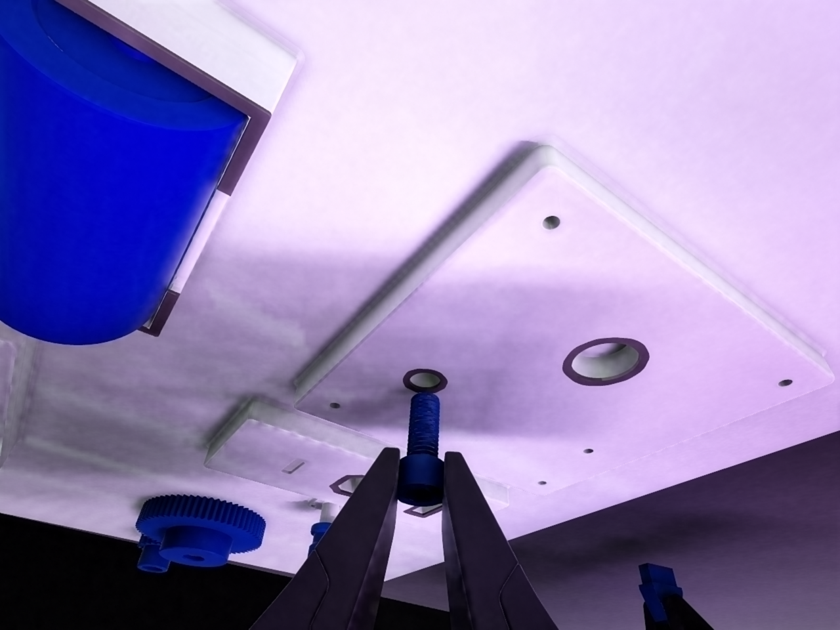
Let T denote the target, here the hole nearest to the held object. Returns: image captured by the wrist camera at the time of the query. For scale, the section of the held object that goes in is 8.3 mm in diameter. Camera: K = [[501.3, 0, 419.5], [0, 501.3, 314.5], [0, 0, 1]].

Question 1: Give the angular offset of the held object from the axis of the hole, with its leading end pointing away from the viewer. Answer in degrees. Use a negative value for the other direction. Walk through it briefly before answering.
If it were straight, the held object would be seen about 59° from end-on
It's seen about 55° from end-on
Its rear end leans 59 - 55 = 4° toward the viewer, so its leading end points away from the viewer
Answer: 4

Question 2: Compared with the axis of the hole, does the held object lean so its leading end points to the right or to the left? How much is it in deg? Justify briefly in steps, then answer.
Leading end at (425, 400)
20 mm back along its center line: (421, 465)
If it were straight, that would be at (422, 467)
The difference has a component of 1.1 px to the left
At about 3.88 px/mm, that's 1.1 / 3.88 = 0.3 mm
Its rear end leans asin(0.3 / 20) = 1° that way, so its leading end points to the right
Answer: 1° right

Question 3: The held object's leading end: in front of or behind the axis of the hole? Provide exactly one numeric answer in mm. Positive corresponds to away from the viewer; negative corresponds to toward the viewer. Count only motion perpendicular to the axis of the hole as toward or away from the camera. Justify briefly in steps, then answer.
Leading end at (425, 400), hole at (425, 381)
Gap along the axis ≈ 4.3 mm
Pushed straight in, it lands at (426, 387)
Its miss has a component of 6.1 px away from the viewer
Scale that way ≈ 1.9 px/mm
Offset = 6.1 / 1.9 = 3.2 mm
Answer: 3.2
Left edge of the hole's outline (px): (409, 380)
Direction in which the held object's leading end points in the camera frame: [0.06, -0.71, 0.70]
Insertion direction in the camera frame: [0.04, -0.76, 0.65]
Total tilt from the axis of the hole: 4°
